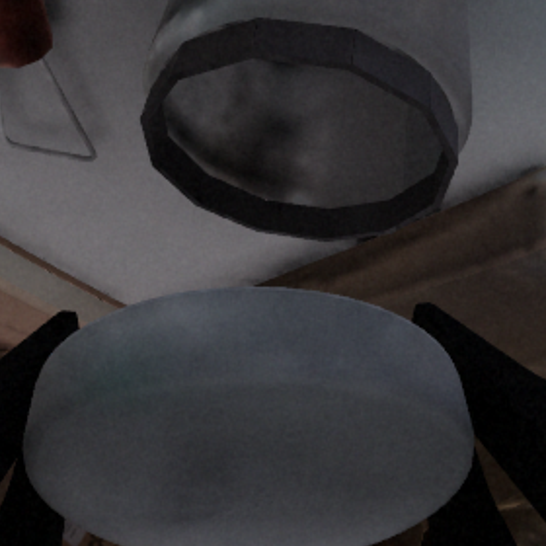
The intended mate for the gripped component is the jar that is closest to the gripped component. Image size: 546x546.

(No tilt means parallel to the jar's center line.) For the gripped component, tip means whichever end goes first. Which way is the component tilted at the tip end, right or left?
Left
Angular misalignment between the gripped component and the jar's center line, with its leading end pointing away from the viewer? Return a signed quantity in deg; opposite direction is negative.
22
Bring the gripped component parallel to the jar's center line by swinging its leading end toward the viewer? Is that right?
Yes
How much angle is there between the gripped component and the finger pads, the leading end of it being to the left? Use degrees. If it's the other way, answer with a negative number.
0
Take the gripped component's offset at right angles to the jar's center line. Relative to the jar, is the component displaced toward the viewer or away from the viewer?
Away from the viewer
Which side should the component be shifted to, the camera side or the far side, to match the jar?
The camera side, 2.3 mm.
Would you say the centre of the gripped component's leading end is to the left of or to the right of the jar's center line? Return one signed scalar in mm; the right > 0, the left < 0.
0.6
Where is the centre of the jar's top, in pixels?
(295, 164)
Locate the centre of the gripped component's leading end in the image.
(248, 430)
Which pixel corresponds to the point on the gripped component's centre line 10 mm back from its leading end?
(249, 491)
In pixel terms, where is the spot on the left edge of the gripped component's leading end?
(36, 411)
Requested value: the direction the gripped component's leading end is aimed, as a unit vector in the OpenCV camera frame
[-0.01, -0.54, 0.84]
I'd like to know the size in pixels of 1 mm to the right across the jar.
5.9
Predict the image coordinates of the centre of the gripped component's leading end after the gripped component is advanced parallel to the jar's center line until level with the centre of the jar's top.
(297, 172)
